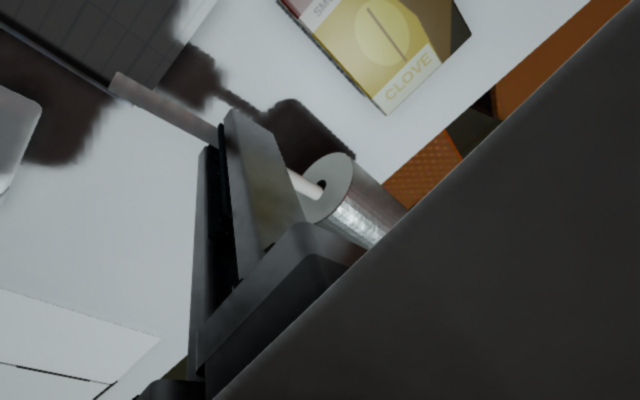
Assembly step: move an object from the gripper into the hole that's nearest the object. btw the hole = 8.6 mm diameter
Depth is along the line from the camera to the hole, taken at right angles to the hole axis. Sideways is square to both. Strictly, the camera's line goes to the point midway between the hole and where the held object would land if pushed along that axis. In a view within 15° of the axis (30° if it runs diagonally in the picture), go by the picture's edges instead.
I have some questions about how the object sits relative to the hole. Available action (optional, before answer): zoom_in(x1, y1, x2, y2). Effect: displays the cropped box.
zoom_in(280, 140, 380, 240)
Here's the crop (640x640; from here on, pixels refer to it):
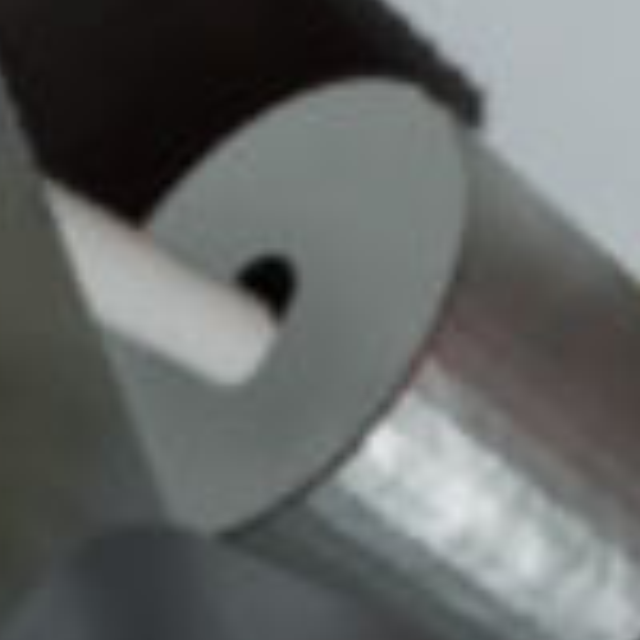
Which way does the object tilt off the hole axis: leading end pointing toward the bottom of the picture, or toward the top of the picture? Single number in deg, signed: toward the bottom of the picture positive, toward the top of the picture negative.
-6
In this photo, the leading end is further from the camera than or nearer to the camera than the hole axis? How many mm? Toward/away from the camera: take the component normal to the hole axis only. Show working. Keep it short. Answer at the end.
Leading end at (244, 344), hole at (253, 303)
Gap along the axis ≈ 5.0 mm
Pushed straight in, it lands at (290, 377)
Its miss has a component of 74.5 px nearer to the camera
Scale that way ≈ 7.51 px/mm
Offset = 74.5 / 7.51 = 9.9 mm
Answer: nearer, 9.9 mm
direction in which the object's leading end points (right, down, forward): [0.73, 0.39, 0.55]
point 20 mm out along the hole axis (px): (67, 162)
